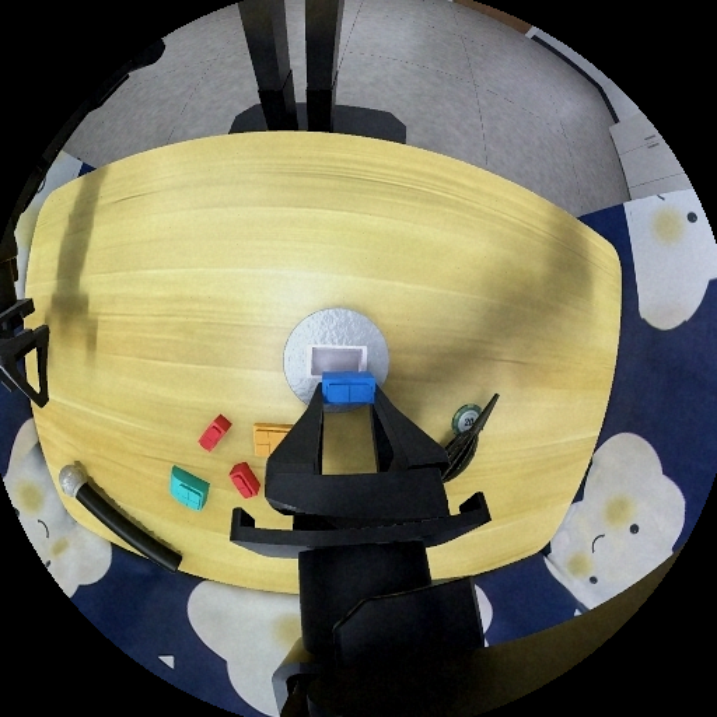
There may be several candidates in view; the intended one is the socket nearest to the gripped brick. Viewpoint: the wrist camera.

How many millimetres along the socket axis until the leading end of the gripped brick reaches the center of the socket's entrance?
Unclear when looking along the axis: probably 14 to 34 mm. A side view would help.

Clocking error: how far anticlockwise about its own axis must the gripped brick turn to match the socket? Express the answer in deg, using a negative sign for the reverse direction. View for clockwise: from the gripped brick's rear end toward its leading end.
-2

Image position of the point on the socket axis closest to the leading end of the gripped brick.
(338, 367)

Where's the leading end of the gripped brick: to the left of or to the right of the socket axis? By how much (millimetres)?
5.5 mm right

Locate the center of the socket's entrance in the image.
(336, 362)

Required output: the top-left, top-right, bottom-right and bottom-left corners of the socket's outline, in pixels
(311, 347), (362, 349), (360, 376), (311, 375)

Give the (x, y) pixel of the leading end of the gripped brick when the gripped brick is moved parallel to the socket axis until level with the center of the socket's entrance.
(344, 376)

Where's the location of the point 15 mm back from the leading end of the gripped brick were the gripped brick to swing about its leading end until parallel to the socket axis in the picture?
(348, 389)

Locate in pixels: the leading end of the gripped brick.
(346, 383)

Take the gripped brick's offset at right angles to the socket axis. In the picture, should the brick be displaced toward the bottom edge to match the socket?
No

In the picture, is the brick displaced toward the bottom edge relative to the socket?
Yes

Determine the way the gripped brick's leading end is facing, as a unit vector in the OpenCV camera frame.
[-0.12, -0.17, 0.98]
